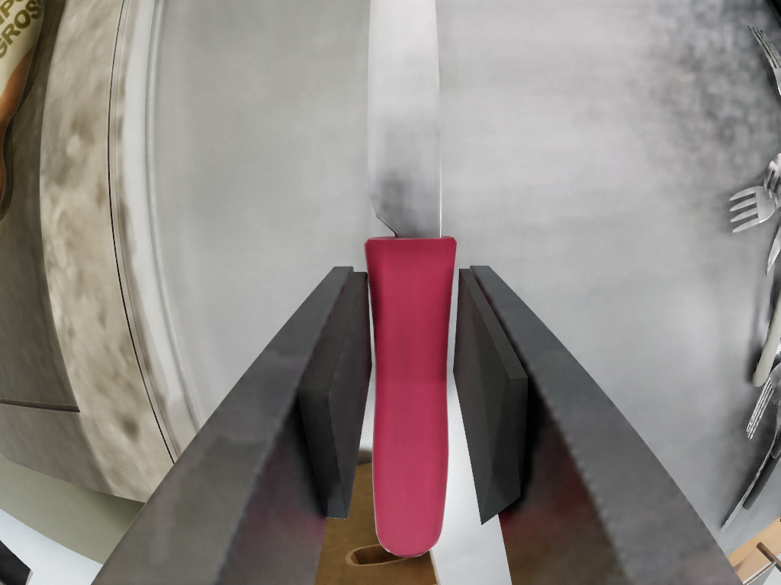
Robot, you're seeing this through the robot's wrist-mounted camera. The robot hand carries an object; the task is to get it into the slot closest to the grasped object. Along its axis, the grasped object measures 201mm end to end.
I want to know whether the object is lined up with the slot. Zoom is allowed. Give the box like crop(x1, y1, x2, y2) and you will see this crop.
crop(270, 355, 500, 585)
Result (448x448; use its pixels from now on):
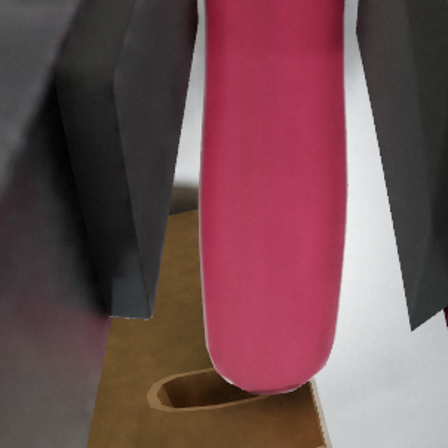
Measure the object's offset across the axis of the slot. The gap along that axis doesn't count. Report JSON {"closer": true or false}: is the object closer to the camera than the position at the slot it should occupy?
{"closer": true}
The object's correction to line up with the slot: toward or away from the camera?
Away
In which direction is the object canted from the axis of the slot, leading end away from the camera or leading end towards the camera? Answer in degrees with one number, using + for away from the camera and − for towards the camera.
13.2
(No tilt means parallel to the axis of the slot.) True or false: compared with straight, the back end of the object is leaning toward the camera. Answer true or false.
true
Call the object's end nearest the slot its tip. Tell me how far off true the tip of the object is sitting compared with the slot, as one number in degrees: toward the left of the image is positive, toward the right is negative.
10.3°
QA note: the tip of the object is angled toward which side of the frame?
Left
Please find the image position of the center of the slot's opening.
(215, 387)
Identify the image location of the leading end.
(269, 383)
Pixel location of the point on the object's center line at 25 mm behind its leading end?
(272, 298)
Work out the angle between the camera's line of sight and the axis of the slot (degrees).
44.2
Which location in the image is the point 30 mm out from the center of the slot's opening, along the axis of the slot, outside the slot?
(166, 269)
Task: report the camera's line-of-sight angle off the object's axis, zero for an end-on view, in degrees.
32.1
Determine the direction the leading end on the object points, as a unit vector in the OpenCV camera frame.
[0.02, 0.96, 0.28]
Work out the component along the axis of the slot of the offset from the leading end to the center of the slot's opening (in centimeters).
0.3
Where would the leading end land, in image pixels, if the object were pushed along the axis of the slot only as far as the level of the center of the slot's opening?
(274, 395)
